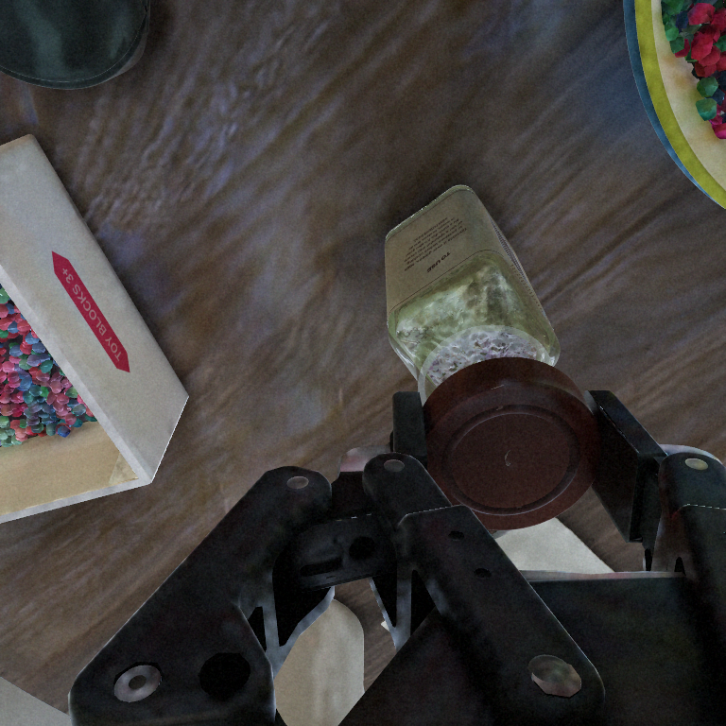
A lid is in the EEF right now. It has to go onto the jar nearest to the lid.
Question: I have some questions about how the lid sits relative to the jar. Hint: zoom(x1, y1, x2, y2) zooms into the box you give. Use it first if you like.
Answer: zoom(390, 260, 660, 530)
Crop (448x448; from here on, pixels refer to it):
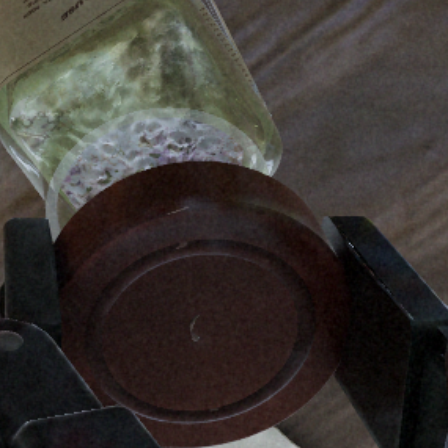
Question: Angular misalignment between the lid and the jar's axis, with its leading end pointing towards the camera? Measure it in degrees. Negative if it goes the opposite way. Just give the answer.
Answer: -2.5
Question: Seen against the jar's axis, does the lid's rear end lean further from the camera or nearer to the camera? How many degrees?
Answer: Nearer, 2.5 degrees
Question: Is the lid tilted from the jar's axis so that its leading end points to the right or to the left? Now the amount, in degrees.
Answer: Left, 0.8 degrees
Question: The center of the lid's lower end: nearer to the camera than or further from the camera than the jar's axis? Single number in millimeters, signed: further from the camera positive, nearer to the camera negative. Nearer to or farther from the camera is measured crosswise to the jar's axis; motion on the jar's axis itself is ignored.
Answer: 1.9
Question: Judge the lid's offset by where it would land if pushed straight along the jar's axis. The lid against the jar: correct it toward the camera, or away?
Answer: toward the camera
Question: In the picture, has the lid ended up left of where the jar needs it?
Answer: No
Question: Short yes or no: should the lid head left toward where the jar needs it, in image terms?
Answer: Yes
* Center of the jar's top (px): [158, 205]
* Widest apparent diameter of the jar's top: 227 px
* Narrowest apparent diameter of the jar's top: 181 px
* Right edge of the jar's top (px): [271, 176]
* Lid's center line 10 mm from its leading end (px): [195, 326]
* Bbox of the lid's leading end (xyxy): [42, 160, 329, 396]
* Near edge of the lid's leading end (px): [151, 166]
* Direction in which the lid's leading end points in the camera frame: [0.01, -0.49, 0.87]
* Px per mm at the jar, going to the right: 5.9
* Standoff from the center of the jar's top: 20.2 mm
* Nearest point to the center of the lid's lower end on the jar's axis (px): [177, 278]
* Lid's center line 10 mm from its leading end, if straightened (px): [195, 328]
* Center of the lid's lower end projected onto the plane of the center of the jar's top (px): [163, 213]
